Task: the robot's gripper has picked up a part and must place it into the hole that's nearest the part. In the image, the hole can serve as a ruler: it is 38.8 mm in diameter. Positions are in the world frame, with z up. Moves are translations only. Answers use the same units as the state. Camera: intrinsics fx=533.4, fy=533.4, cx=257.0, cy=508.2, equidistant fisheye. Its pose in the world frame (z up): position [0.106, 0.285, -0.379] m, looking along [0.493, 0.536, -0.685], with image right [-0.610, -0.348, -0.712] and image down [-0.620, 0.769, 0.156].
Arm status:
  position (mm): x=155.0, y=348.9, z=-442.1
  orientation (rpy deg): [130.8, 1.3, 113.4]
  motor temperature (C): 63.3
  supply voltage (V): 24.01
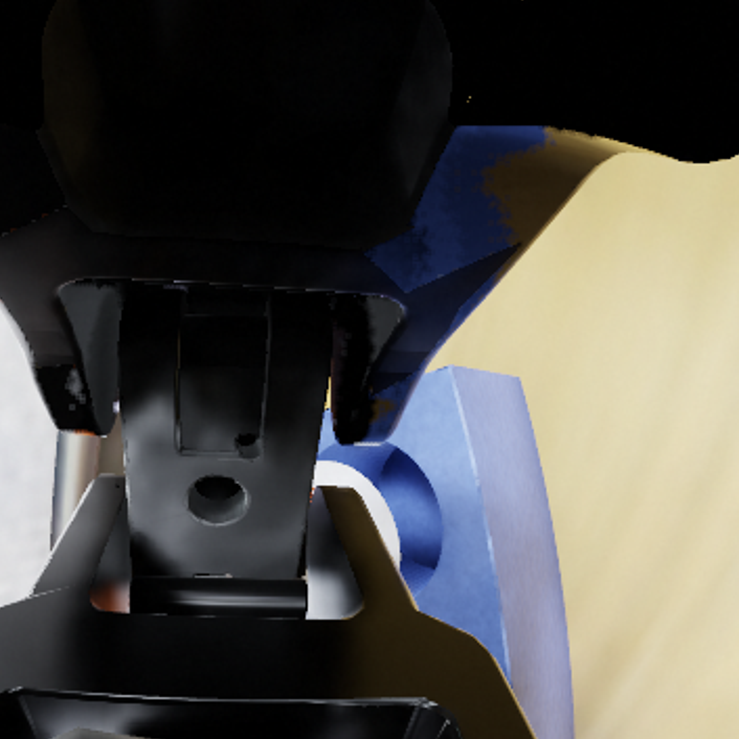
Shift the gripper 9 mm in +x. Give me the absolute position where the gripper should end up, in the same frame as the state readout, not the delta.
x=164.0, y=348.9, z=-442.1
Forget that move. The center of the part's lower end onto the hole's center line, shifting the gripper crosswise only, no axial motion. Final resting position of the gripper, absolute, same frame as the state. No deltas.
x=155.5, y=346.4, z=-442.1
